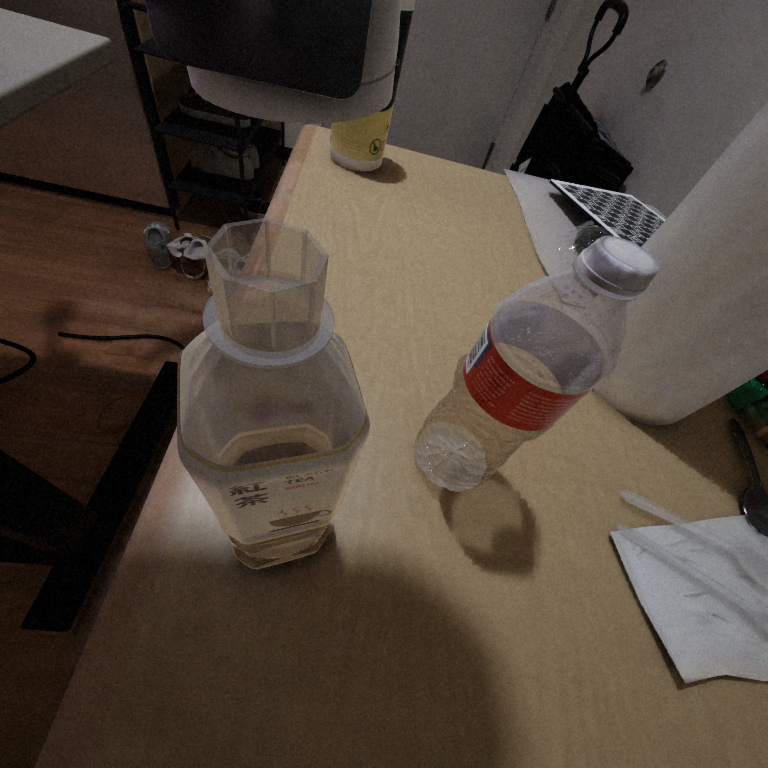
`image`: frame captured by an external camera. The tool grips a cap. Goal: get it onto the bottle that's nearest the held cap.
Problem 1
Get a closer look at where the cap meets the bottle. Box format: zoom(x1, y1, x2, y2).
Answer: zoom(70, 0, 470, 400)
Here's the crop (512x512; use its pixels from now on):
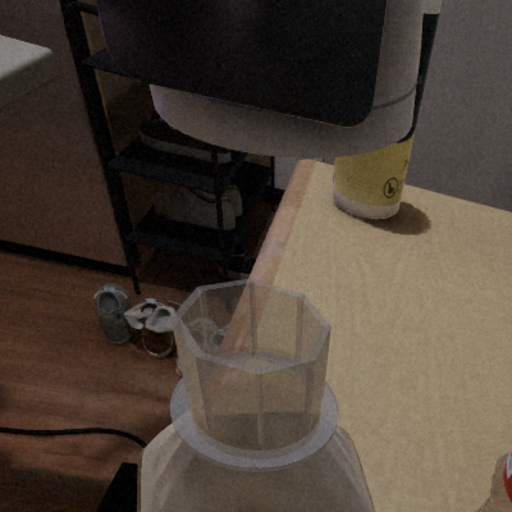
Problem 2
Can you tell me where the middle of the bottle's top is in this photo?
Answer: x=254, y=321
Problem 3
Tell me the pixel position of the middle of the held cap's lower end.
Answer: x=289, y=107
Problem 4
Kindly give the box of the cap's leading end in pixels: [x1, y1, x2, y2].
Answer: [154, 66, 411, 162]
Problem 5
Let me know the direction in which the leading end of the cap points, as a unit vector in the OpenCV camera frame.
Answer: [-0.11, 0.56, 0.82]
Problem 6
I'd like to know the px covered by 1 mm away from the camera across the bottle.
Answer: 3.7
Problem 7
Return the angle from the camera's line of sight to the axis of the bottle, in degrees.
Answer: 54
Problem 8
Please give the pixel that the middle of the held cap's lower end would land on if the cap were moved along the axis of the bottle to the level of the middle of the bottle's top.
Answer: x=285, y=315
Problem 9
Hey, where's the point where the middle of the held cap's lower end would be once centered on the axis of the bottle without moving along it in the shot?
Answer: x=245, y=106
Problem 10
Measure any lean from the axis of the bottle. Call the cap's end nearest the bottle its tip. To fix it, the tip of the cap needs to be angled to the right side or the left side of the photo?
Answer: It needs to be angled to the left side.
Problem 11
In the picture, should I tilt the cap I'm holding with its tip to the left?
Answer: Yes
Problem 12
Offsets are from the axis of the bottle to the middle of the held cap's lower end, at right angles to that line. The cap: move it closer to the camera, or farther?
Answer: Closer
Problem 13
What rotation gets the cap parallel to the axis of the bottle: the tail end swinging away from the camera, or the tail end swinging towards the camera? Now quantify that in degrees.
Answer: 0°
